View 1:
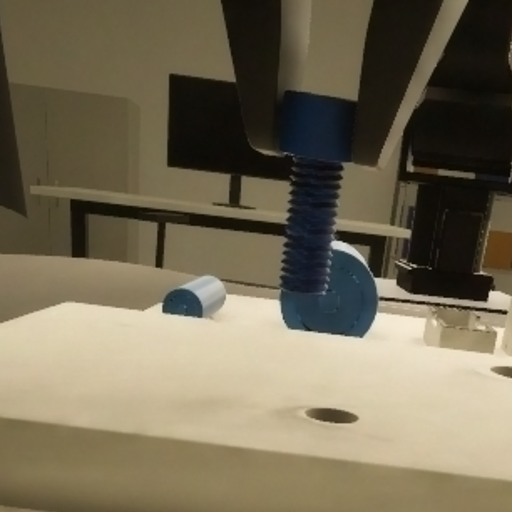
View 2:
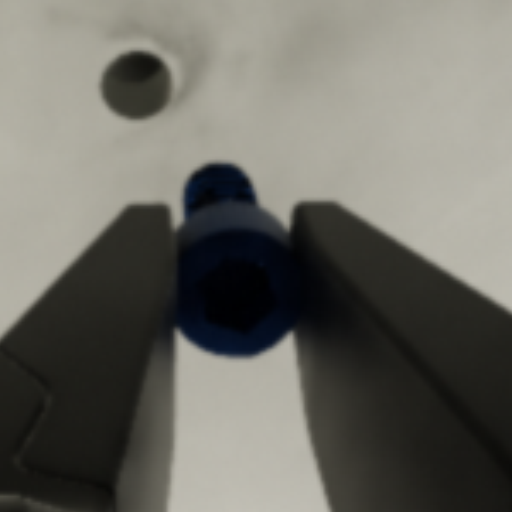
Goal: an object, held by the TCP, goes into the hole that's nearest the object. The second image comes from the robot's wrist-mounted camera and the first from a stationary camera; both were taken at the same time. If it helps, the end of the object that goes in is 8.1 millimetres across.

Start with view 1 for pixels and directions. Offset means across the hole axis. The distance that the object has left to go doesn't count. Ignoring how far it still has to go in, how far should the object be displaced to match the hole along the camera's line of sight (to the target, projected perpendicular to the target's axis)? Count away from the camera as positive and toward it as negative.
-8.1 mm
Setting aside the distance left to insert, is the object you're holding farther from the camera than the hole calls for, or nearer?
Farther
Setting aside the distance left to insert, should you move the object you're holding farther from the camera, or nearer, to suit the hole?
Nearer
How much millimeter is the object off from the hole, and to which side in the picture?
7.2 mm to the left
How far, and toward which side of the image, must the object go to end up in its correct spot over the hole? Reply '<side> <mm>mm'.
right 7.2mm
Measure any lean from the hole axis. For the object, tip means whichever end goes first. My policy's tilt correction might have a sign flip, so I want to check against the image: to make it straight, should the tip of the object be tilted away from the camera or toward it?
The tip should be tilted toward the camera.
